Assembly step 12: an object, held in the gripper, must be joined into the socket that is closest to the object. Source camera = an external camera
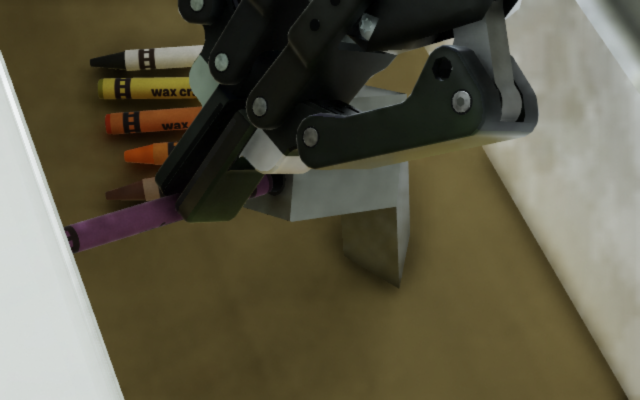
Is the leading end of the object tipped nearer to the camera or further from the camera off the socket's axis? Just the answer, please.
Nearer
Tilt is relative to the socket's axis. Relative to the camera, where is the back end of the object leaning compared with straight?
Away from the camera
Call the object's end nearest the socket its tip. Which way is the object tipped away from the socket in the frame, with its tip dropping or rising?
rising
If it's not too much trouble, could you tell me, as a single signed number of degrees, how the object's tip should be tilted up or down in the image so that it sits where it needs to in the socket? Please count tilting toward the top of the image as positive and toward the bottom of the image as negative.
-8°
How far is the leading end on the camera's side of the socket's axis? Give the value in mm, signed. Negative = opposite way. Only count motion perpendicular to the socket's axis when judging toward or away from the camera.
0
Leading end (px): (266, 180)
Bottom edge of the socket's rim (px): (274, 192)
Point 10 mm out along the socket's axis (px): (248, 180)
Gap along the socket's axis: 3 mm
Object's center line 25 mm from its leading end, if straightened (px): (202, 187)
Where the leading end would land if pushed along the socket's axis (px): (272, 179)
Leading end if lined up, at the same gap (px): (266, 178)
